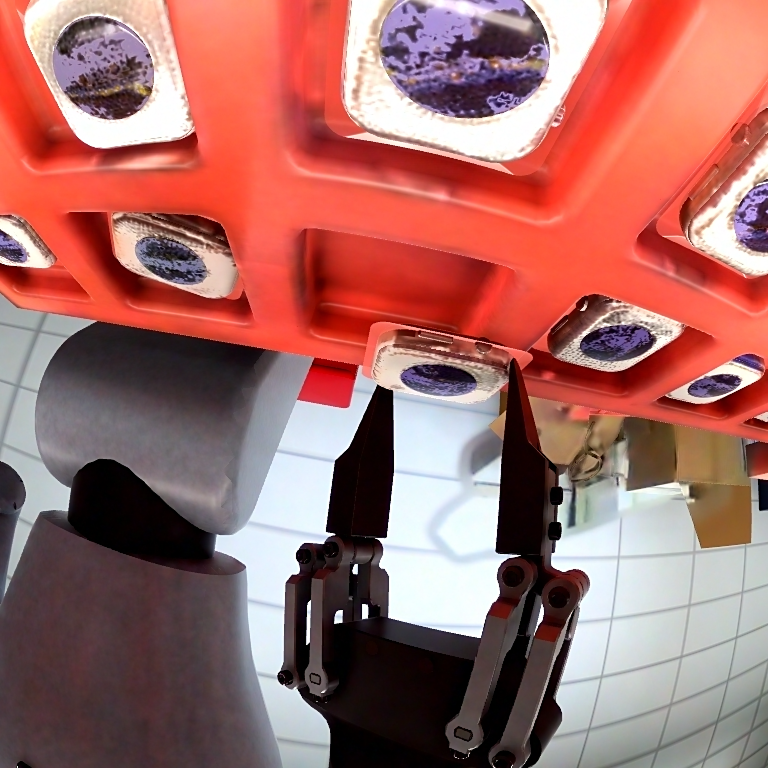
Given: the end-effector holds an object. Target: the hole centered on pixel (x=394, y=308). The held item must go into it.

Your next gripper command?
Move the object 16 mm left and 26 mm toward the camera. Then slide it straight in.

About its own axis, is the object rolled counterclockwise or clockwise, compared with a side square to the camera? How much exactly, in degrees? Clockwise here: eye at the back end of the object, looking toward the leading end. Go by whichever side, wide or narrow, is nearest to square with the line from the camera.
12 degrees clockwise

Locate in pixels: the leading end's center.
[441, 355]

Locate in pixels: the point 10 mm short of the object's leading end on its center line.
[438, 382]

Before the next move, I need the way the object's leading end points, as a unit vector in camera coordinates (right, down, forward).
[0.15, -0.92, 0.37]

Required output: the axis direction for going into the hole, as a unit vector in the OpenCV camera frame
[0.14, -0.93, 0.35]

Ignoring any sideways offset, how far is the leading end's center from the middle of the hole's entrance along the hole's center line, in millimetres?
1 mm

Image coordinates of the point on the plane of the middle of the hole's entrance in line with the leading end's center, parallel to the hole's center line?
[441, 352]
